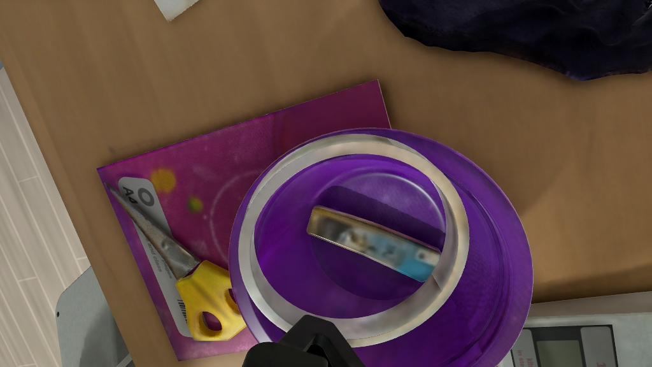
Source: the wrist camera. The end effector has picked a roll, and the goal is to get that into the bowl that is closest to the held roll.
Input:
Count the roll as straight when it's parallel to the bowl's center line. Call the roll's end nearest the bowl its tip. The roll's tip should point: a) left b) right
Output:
b
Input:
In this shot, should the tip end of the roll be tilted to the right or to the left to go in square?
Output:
It should be tilted to the right.
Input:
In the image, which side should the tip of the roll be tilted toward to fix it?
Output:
Right
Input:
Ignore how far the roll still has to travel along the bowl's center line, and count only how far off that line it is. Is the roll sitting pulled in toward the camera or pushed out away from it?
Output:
Pulled in toward the camera, 32.3 mm.
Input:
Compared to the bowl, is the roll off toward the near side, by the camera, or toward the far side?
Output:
Toward the near side, 32.3 mm.
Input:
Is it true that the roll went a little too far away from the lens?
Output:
No
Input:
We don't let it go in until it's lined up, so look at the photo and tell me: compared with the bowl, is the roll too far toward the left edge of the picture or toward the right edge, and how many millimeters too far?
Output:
Toward the left edge, 13.3 mm
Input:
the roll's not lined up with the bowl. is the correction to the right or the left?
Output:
to the right
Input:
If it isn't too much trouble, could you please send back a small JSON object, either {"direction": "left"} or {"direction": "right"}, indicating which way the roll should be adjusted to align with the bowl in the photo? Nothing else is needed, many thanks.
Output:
{"direction": "right"}
